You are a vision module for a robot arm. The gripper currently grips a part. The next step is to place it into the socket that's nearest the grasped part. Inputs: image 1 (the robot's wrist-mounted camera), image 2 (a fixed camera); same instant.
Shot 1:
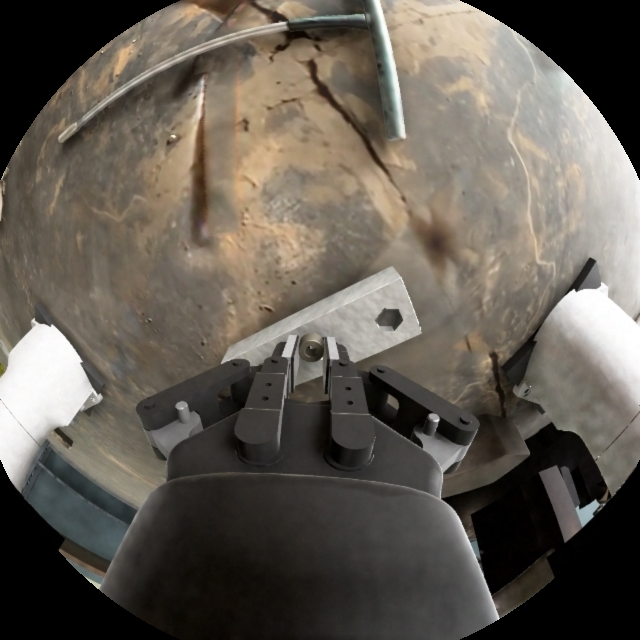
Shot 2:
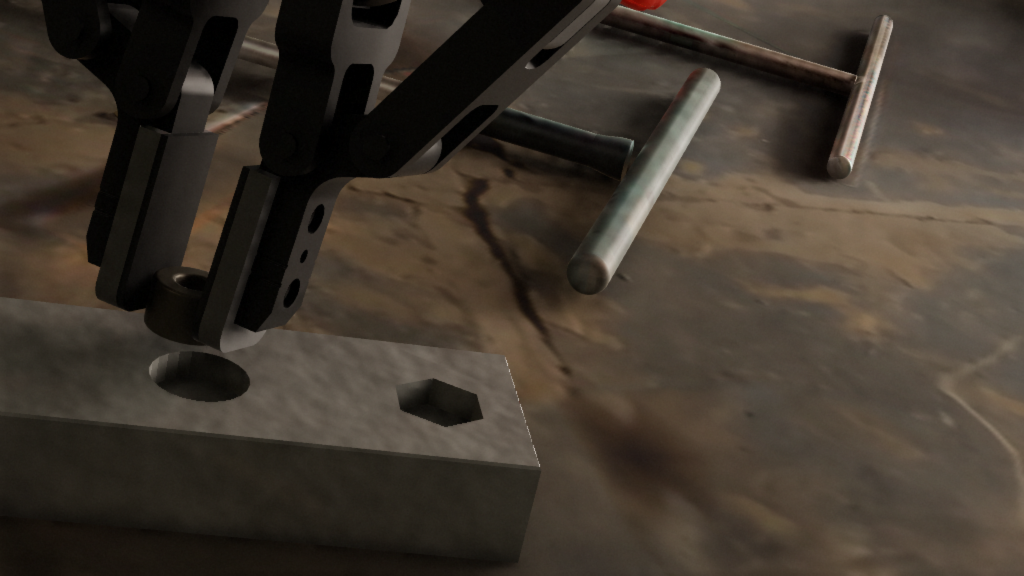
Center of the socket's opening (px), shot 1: (324, 348)
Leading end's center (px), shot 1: (311, 343)
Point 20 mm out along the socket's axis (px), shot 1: (324, 367)
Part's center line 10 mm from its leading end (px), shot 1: (311, 351)
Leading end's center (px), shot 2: (183, 328)
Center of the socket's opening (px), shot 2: (199, 375)
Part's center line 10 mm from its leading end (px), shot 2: (194, 284)
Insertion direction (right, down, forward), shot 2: [-0.21, 0.89, 0.42]
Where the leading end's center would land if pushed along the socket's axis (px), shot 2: (180, 347)
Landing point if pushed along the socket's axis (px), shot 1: (312, 339)

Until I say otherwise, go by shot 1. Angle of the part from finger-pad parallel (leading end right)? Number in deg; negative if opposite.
0.0

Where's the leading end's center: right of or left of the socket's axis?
Left

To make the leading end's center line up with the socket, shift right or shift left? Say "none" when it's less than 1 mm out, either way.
Right

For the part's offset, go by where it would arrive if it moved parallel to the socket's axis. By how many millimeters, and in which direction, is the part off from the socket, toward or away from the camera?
7.5 mm toward the camera

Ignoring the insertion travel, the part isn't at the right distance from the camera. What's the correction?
Move it farther from the camera.

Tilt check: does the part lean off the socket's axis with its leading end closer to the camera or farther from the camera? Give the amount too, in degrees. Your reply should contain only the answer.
Farther, 6.4°

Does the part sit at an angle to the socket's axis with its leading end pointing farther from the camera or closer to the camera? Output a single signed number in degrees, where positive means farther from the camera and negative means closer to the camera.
6.4
